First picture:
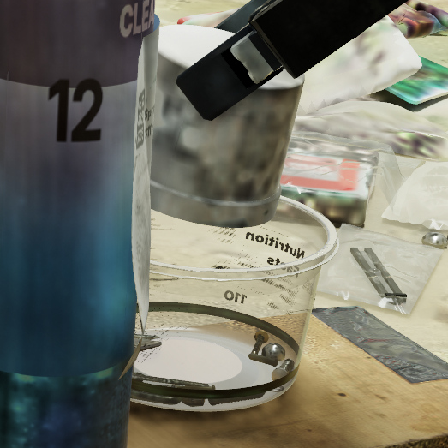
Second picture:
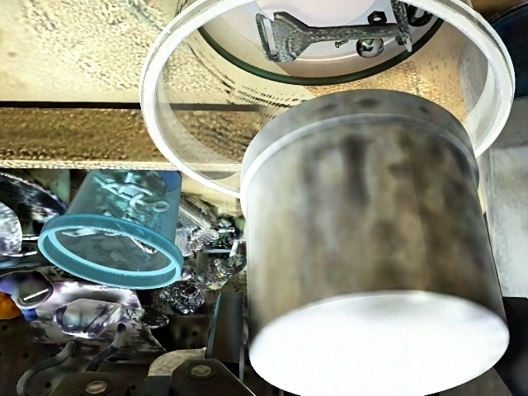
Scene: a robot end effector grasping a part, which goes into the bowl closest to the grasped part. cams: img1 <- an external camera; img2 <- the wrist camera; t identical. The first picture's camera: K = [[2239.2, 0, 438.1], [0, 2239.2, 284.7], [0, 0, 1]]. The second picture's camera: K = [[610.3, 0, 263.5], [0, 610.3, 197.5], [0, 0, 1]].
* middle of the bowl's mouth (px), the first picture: (198, 222)
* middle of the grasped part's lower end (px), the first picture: (191, 189)
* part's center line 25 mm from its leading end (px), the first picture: (206, 133)
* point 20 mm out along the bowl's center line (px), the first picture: (203, 176)
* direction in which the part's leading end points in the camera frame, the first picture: [-0.29, 0.88, 0.37]
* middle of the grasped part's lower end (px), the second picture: (354, 175)
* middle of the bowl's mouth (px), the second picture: (319, 123)
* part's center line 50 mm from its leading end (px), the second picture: (373, 323)
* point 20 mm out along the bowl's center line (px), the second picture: (320, 177)
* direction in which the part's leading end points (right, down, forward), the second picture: [-0.01, -0.78, 0.62]
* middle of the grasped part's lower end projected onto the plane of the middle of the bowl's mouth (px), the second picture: (352, 129)
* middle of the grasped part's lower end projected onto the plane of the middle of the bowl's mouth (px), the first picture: (187, 229)
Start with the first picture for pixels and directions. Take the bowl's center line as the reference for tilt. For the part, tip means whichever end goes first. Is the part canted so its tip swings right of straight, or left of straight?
Left
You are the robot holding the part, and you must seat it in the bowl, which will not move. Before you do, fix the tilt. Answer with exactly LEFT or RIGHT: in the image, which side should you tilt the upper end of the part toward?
LEFT
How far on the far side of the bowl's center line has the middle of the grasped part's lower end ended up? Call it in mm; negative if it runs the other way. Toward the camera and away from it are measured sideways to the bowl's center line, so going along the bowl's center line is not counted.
-10.2
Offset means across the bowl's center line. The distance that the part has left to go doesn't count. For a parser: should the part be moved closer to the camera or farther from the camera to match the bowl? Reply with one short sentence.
It should be moved farther from the camera.
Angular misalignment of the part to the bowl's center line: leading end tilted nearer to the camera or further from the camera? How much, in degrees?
further, 3°
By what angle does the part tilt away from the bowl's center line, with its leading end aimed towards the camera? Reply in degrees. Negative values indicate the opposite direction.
-3
